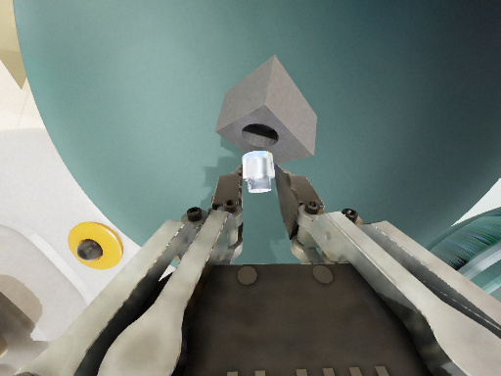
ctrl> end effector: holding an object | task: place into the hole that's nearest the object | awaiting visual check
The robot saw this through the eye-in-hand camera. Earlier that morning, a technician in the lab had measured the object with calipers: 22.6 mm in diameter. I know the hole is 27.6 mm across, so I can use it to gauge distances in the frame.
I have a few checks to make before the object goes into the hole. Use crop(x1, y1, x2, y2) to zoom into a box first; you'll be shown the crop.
crop(200, 100, 300, 200)
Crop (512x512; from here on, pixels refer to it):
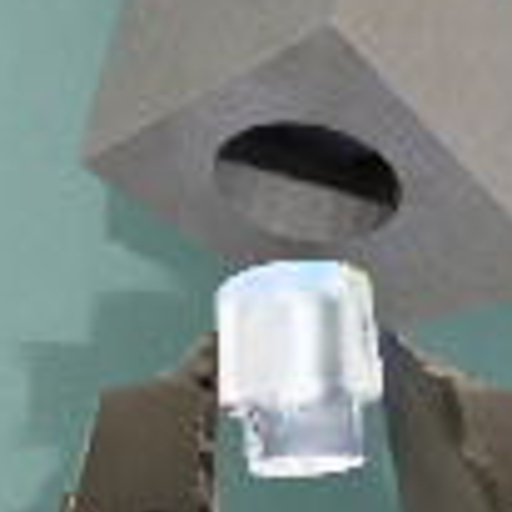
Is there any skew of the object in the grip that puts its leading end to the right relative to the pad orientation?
No
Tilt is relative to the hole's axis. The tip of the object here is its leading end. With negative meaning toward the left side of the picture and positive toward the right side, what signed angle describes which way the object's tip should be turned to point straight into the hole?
+15°
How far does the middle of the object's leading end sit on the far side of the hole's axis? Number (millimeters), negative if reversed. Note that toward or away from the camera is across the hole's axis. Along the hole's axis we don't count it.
3.1
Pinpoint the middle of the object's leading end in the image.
[291, 285]
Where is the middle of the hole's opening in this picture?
[305, 187]
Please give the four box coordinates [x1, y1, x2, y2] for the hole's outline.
[212, 122, 400, 241]
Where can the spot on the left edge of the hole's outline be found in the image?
[211, 169]
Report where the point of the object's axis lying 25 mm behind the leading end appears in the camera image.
[305, 457]
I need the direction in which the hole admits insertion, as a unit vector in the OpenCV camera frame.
[0.18, -0.94, 0.30]
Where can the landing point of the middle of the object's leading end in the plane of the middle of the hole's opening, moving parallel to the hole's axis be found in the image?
[307, 201]
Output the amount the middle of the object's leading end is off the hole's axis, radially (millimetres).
3.2 mm
